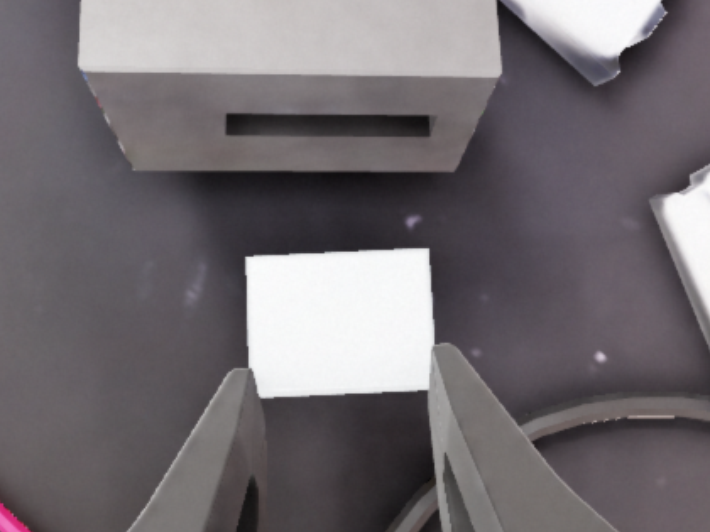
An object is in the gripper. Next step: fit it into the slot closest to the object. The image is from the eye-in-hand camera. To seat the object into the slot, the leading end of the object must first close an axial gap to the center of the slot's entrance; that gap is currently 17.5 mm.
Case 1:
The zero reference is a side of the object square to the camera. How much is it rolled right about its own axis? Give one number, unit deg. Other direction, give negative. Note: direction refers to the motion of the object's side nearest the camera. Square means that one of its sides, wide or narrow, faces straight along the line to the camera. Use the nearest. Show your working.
Across its leading end, its midline runs from (247, 259) to (427, 250)
Square to the camera, that would run from (247, 258) to (427, 251)
So it's rolled about 1° left
Answer: -1
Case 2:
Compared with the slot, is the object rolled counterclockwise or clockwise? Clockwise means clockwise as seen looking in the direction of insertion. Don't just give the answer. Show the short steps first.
Across its leading end, its midline runs from (247, 259) to (427, 250)
Matched to the slot, that would run from (246, 256) to (426, 253)
So it's rolled about 5° counterclockwise
Answer: counterclockwise
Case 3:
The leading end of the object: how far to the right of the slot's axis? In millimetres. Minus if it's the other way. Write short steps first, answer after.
Leading end at (337, 255), slot at (329, 125)
Gap along the axis ≈ 17.5 mm
Pushed straight in, it lands at (334, 148)
Its miss has a component of 3.4 px right
Scale that way ≈ 6.58 px/mm
Offset = 3.4 / 6.58 = 0.5 mm
Answer: 0.5
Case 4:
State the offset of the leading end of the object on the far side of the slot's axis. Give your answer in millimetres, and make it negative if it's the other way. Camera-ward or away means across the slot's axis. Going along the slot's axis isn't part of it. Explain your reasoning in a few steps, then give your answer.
Leading end at (337, 255), slot at (329, 125)
Gap along the axis ≈ 17.5 mm
Pushed straight in, it lands at (334, 148)
Its miss has a component of 23.2 px to the far side
Scale that way ≈ 3.43 px/mm
Offset = 23.2 / 3.43 = 6.8 mm
Answer: 6.8
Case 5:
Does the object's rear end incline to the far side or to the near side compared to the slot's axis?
far side
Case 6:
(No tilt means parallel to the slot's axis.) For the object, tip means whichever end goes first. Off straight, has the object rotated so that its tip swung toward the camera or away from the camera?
Toward the camera
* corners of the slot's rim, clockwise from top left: (221, 113), (437, 115), (430, 137), (225, 135)
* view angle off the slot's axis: 60 degrees
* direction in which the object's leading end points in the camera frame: [-0.05, -0.99, 0.14]
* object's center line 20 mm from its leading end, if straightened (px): (341, 384)
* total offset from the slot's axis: 6.8 mm
